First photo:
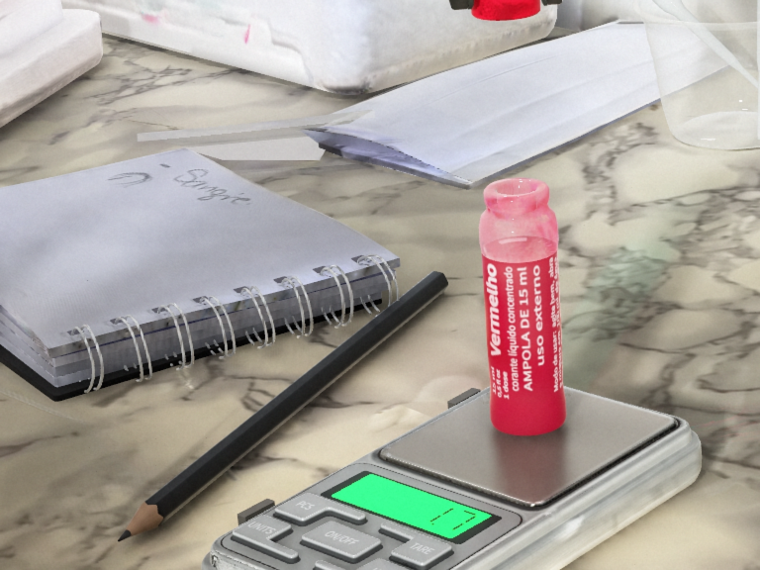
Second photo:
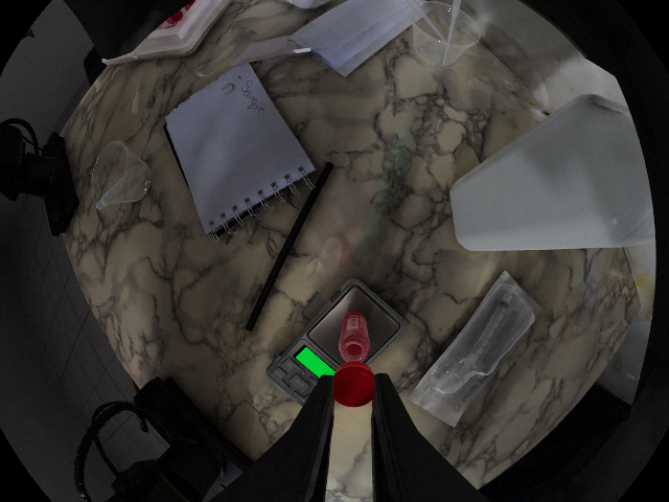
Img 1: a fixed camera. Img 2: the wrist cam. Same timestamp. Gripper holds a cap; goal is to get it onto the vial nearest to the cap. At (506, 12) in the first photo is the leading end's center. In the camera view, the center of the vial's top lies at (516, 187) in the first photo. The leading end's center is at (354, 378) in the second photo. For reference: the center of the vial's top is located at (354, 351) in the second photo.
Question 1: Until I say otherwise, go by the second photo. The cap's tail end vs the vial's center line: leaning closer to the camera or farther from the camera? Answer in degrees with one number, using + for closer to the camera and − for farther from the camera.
1
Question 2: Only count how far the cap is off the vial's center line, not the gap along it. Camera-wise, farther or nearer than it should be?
Nearer
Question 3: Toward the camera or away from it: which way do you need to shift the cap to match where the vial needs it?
Away
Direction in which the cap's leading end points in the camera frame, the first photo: [0.07, 0.94, 0.34]
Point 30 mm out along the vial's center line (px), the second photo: (353, 376)
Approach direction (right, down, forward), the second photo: [0.08, 0.00, 1.00]
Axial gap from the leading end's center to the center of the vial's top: 41.2 mm
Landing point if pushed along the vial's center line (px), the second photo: (354, 343)
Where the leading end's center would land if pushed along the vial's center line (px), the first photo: (515, 180)
